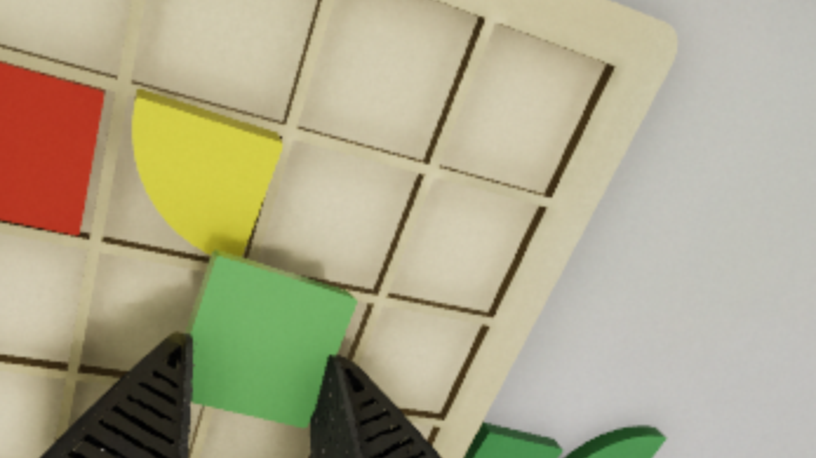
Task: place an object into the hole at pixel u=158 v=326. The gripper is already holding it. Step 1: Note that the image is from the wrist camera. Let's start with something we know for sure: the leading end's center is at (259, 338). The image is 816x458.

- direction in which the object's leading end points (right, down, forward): [-0.26, -0.34, 0.90]
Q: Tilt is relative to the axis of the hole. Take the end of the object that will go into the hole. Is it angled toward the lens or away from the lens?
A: Away from the lens
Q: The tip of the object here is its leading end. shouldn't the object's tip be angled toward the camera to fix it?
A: yes
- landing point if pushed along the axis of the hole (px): (244, 289)
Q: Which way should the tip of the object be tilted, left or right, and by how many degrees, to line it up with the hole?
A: Right, 3 degrees
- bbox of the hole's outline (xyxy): [77, 250, 242, 390]
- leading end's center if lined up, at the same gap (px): (161, 380)
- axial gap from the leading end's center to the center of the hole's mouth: 20.3 mm
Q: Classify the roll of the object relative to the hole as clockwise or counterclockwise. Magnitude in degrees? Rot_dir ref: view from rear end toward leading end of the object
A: clockwise, 6 degrees
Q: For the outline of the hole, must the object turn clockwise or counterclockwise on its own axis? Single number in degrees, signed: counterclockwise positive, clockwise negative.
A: 6
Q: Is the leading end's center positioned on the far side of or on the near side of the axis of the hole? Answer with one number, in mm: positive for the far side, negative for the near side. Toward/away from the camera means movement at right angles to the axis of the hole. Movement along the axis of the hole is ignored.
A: -5.3
